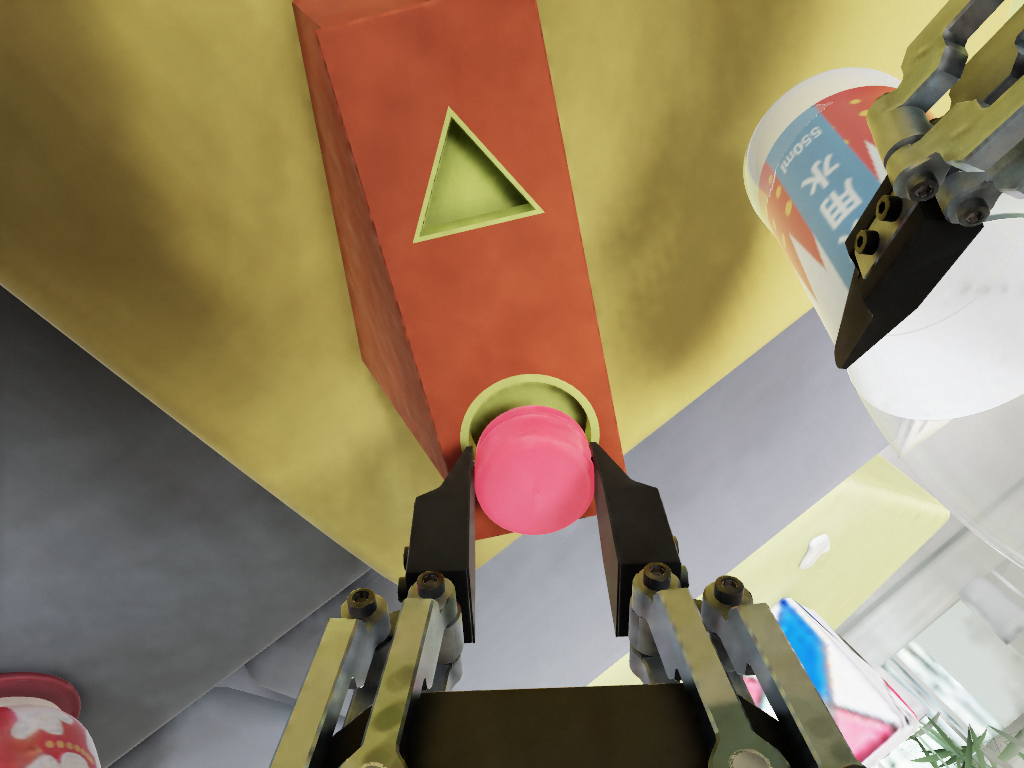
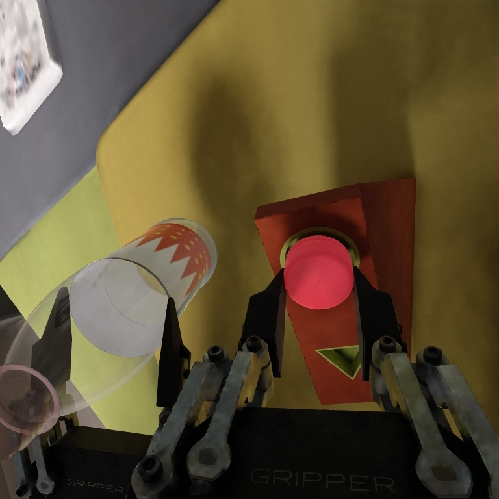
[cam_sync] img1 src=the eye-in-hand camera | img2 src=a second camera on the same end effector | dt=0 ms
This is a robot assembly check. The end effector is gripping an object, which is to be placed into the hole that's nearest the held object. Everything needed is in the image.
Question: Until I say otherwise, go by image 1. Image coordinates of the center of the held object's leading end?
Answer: (532, 453)
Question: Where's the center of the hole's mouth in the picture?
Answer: (530, 438)
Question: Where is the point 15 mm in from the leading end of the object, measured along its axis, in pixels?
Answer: (535, 484)
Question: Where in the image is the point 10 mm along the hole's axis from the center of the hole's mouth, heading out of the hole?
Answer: (532, 455)
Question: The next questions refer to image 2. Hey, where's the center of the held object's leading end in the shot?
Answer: (318, 263)
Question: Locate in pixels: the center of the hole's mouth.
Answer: (319, 261)
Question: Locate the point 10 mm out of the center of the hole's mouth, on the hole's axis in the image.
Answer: (319, 272)
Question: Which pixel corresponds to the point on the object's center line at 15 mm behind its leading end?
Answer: (318, 280)
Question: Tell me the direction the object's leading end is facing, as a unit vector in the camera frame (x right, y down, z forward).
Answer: [0.16, -0.48, 0.86]
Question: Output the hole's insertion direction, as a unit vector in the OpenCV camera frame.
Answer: [0.16, -0.54, 0.83]
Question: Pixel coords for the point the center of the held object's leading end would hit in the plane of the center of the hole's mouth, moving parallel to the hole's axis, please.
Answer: (318, 257)
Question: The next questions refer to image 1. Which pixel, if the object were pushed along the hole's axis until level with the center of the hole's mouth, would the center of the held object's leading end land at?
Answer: (531, 444)
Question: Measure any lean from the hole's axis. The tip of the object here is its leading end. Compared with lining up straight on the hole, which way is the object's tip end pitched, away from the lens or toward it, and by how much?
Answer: Toward the lens, 4°
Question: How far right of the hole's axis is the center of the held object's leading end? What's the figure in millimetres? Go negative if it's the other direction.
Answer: 0
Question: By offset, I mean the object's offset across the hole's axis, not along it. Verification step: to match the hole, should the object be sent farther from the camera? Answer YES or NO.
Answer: NO
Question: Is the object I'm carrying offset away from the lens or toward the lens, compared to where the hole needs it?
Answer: It's offset away from the lens.
